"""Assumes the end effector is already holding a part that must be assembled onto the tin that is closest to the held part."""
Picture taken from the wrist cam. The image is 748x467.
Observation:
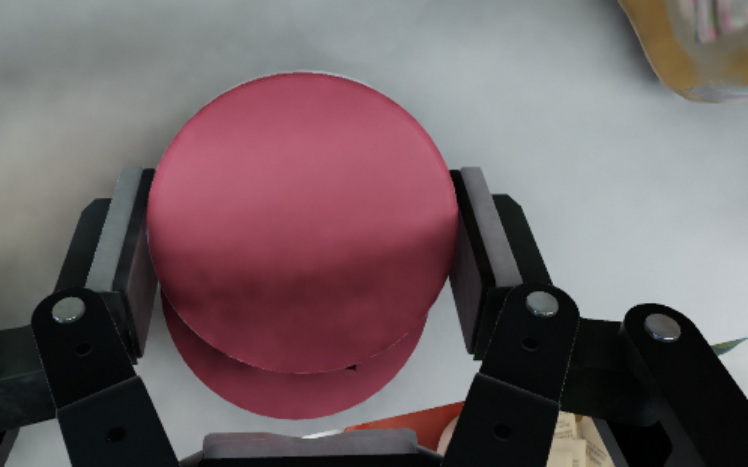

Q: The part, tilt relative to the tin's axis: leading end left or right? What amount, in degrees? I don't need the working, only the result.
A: 5.2 deg right
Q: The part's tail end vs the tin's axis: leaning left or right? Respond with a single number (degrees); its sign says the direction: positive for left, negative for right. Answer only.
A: 5.2
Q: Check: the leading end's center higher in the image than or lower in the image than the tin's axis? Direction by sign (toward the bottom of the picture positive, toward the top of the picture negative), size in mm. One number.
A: -13
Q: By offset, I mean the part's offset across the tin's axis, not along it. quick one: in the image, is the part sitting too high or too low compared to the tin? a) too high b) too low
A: a
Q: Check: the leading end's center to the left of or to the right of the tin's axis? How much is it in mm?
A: 1 mm left
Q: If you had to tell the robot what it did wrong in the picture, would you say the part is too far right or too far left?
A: I'd say it's too far left.
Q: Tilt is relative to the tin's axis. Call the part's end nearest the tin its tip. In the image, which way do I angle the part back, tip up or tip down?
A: Tip down
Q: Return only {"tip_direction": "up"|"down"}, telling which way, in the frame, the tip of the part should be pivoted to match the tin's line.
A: {"tip_direction": "down"}
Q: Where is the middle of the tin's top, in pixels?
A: (299, 278)
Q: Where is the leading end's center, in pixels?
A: (302, 221)
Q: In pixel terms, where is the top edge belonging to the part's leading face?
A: (303, 69)
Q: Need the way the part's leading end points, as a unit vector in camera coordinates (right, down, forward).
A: [-0.02, -0.22, 0.98]
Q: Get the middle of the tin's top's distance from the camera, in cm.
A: 16.3 cm
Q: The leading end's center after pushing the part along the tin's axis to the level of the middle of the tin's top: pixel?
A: (296, 225)
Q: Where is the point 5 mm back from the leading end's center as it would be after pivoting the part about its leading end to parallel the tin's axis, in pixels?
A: (305, 219)
